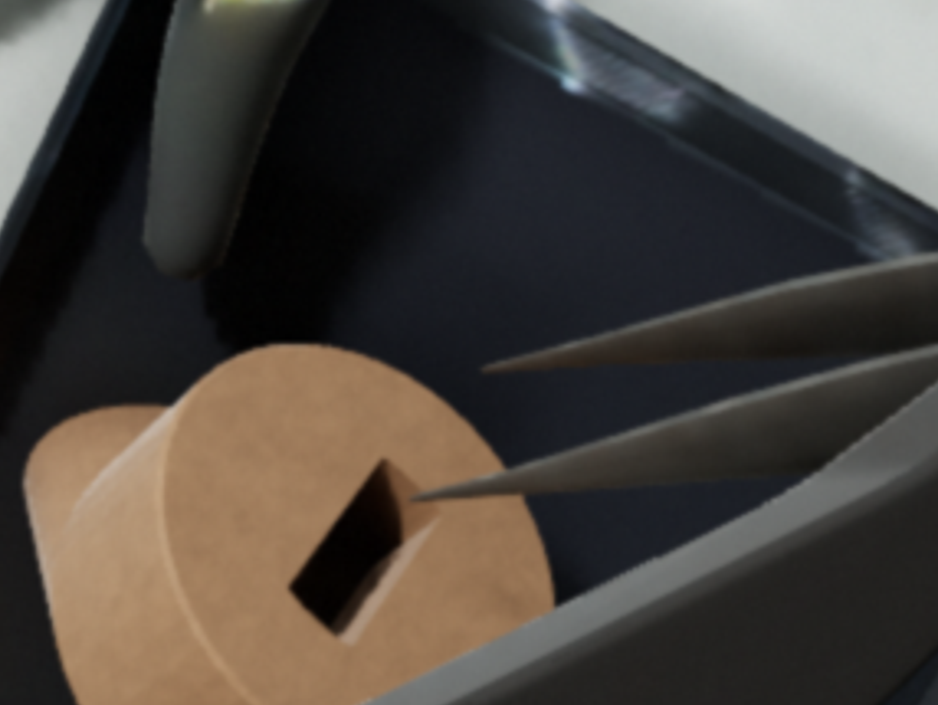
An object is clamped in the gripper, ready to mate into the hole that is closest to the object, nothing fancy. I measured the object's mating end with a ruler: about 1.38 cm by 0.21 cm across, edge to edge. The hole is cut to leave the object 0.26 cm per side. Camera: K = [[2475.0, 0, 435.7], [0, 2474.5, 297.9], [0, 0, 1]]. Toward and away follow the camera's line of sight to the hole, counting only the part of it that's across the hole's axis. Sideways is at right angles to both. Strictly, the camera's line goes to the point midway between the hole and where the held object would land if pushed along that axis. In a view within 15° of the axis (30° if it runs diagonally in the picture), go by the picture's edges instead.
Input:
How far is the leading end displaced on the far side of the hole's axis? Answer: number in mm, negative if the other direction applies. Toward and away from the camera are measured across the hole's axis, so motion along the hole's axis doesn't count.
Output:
+4.3
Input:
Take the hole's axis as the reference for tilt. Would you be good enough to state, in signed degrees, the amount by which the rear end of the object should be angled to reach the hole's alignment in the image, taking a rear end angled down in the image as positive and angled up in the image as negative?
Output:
-16.6°
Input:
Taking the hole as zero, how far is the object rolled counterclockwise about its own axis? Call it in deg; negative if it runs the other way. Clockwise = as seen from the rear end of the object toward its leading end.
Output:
+12.0
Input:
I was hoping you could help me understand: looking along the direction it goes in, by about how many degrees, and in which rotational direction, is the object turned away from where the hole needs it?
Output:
12.0° counterclockwise
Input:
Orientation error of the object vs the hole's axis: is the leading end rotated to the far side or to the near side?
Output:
Far side
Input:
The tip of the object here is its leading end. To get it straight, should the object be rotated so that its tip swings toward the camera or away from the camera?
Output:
Toward the camera
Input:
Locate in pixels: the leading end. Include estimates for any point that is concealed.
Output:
(447, 433)
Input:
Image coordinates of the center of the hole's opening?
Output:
(367, 549)
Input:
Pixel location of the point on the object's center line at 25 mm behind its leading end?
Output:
(638, 401)
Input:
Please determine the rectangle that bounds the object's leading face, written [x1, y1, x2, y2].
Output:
[406, 365, 486, 503]
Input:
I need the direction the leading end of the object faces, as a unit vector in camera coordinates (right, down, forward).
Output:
[-0.57, 0.14, 0.81]
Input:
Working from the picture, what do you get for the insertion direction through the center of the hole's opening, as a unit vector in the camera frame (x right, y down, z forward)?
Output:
[-0.56, 0.49, 0.67]
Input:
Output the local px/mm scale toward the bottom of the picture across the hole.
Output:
11.9
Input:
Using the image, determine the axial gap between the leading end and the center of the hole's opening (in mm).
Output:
11.6 mm
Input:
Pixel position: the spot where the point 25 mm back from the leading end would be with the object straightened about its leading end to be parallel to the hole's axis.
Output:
(633, 284)
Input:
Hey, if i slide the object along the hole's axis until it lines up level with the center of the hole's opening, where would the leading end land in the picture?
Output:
(371, 494)
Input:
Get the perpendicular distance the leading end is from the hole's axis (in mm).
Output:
5.5 mm
